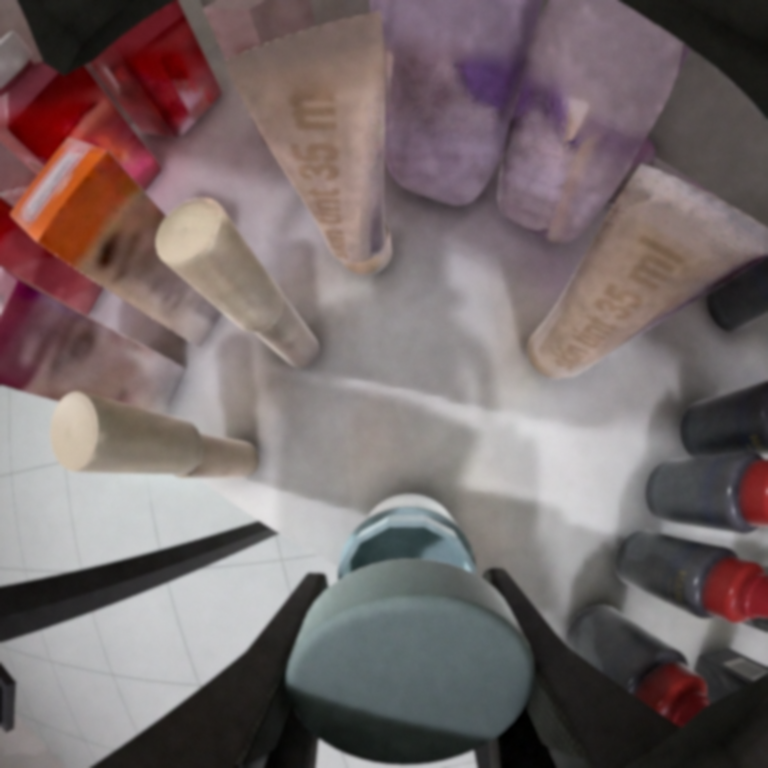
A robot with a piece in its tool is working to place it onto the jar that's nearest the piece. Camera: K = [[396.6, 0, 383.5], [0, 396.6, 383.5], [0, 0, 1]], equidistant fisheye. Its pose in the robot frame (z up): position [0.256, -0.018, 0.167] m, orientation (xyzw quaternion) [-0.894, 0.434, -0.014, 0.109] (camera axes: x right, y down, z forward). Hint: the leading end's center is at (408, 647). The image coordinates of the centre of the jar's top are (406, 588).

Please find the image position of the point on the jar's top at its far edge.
(403, 649)
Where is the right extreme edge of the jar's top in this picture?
(477, 587)
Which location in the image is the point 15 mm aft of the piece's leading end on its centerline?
(411, 697)
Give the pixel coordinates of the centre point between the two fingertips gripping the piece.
(405, 586)
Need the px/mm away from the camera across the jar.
3.6
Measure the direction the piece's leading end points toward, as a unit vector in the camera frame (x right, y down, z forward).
[0.02, 0.02, 1.00]
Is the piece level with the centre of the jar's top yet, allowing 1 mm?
no
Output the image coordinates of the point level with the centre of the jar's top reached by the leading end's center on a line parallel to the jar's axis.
(409, 607)
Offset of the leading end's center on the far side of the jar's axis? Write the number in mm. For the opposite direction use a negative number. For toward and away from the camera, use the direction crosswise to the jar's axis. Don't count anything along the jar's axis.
+5
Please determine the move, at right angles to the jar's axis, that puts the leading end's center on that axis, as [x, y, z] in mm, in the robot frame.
[3.7, 4.1, 0.0]
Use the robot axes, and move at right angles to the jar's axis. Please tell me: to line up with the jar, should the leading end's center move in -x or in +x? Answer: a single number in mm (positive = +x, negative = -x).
+4
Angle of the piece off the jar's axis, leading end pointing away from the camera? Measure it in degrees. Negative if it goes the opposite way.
-11
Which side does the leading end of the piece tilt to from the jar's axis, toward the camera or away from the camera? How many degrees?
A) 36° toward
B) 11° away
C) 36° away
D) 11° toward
D
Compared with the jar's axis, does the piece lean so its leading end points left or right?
left
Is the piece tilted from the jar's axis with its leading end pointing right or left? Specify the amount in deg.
left, 3°
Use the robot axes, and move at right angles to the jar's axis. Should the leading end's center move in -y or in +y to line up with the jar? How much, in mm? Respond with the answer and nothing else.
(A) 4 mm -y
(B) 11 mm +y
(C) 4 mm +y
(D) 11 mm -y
C
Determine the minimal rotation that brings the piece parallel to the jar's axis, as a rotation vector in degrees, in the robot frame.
[-9, 7, 0]
